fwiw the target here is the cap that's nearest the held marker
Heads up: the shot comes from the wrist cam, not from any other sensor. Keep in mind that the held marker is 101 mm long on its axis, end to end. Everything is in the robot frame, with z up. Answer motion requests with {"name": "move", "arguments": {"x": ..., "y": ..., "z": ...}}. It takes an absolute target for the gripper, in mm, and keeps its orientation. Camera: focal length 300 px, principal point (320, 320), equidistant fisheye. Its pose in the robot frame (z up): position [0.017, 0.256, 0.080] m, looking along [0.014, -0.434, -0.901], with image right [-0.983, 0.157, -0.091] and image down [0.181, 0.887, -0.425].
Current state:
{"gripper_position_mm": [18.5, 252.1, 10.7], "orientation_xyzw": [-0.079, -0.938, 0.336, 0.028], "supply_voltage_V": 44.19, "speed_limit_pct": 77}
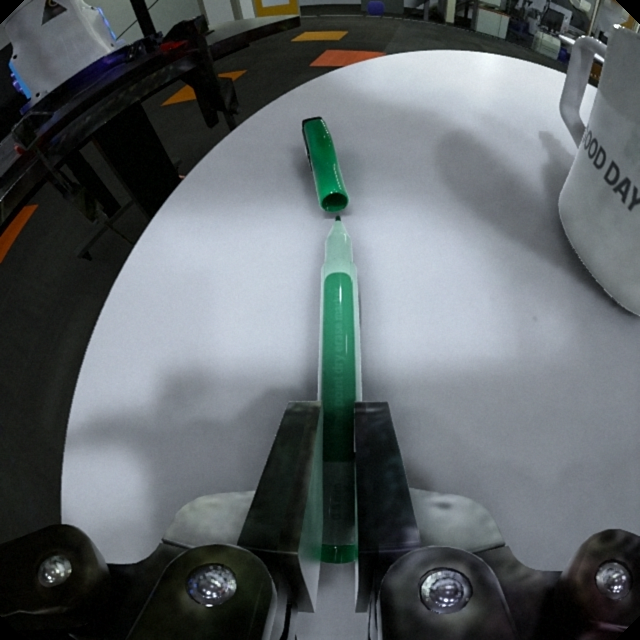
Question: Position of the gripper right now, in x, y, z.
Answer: [18.5, 252.1, 10.7]
